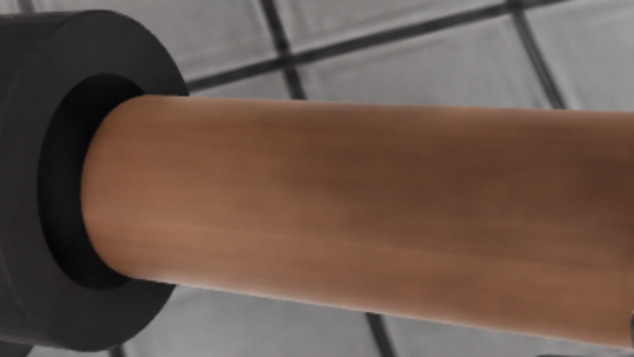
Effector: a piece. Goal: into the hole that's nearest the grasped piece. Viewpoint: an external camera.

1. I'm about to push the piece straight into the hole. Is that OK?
No. Swing the piece's rear end 3° to the far side, pivoting on its leading end. Move the piece 4.7 mm to the near side. Then push it straight in.
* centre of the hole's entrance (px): (107, 183)
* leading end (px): (135, 186)
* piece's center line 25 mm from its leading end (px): (278, 199)
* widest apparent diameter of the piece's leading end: 179 px
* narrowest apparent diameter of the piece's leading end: 114 px
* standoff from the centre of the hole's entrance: 1.3 mm
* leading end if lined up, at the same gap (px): (115, 183)
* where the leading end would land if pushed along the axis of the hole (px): (127, 185)
